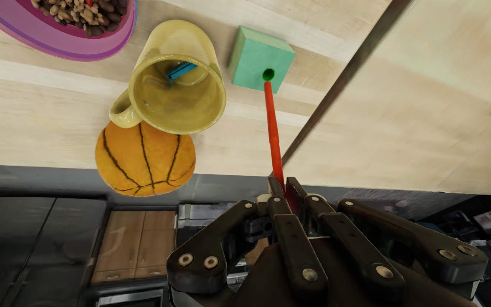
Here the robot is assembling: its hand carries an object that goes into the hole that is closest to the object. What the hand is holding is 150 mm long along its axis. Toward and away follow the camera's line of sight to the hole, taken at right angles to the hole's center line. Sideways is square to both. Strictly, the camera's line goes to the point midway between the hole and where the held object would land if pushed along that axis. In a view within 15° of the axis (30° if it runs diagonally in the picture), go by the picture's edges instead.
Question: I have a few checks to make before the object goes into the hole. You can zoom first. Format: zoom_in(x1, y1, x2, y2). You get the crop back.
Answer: zoom_in(210, 50, 310, 150)
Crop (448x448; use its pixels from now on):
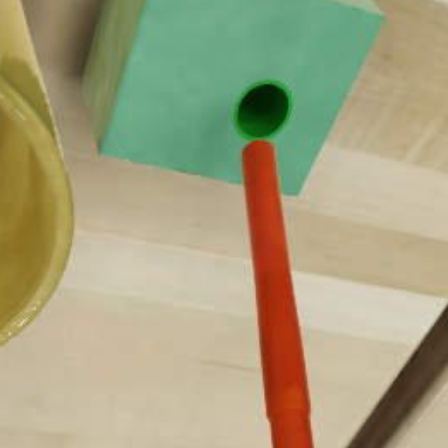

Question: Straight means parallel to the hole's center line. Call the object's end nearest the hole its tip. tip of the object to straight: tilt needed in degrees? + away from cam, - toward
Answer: +5°

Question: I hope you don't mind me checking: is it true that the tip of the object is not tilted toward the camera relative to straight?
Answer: No

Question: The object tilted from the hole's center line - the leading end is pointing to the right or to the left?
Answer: Right

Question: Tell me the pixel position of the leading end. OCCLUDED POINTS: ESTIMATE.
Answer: (257, 154)

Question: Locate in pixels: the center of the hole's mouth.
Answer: (262, 111)

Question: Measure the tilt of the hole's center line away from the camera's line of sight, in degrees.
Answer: 32

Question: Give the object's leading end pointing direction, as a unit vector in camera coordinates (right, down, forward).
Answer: [-0.03, -0.87, 0.50]

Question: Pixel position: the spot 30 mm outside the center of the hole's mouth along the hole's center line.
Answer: (292, 168)

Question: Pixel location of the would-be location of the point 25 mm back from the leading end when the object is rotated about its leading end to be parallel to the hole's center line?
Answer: (282, 208)

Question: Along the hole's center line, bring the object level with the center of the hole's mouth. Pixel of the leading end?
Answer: (239, 116)
